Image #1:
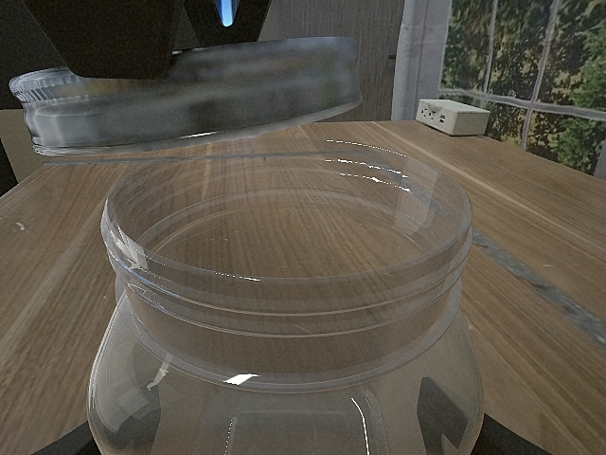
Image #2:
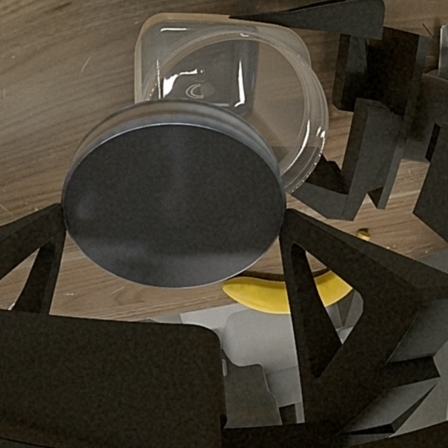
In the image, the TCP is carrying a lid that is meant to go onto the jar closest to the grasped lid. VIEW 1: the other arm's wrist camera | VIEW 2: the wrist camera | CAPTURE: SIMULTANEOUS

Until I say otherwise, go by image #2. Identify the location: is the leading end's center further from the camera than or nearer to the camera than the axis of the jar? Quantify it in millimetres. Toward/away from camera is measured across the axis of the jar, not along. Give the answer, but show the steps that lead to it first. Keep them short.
Image #2: leading end at (173, 196), jar at (239, 134)
Image #1: leading end at (211, 118), jar at (291, 178)
Let g be the gap along the axis, d the offset away from image #2's camera, and s the offset to the right in image #2
s ≈ -32.6 mm
In image #2 it looks 7.8 mm out along the axis: 0.43 g + 0.87 d + 0.24 s = 7.8
In image #1 it looks 17.0 mm out along the axis: 0.94 g - 0.11 d - 0.34 s = 17.0
Solving: g = 7.9 mm, d = 14.0 mm
Answer: Further, 14.0 mm
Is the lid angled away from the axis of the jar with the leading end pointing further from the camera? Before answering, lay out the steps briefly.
Leading end at (173, 196)
10 mm back along its center line: (173, 213)
If it were straight, that would be at (175, 210)
The difference has a component of 2.4 px further from the camera
At about 2.2 px/mm, that's 2.4 / 2.2 = 1.1 mm
Its back end leans asin(1.1 / 10) = 6° that way, so its leading end points nearer to the camera
Answer: No
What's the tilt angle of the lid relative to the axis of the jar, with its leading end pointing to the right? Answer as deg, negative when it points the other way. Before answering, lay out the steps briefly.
Leading end at (173, 196)
10 mm back along its center line: (173, 213)
If it were straight, that would be at (175, 210)
The difference has a component of 2.8 px to the left
At about 2.62 px/mm, that's 2.8 / 2.62 = 1.1 mm
Its back end leans asin(1.1 / 10) = 6° that way, so its leading end points to the right
Answer: 6
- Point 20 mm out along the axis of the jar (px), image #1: (291, 86)
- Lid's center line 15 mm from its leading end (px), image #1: (198, 60)
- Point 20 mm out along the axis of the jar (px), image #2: (252, 156)
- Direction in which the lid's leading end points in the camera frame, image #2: [0.03, -0.69, 0.72]
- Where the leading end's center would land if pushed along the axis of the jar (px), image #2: (172, 186)
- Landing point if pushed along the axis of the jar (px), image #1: (214, 145)
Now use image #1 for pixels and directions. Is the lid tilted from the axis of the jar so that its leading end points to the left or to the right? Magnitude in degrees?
Right, 7°
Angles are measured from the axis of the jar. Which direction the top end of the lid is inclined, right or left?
It is inclined to the left.
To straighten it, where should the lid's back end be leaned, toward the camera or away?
It should be leaned toward the camera.
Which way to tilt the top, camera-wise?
Toward the camera.
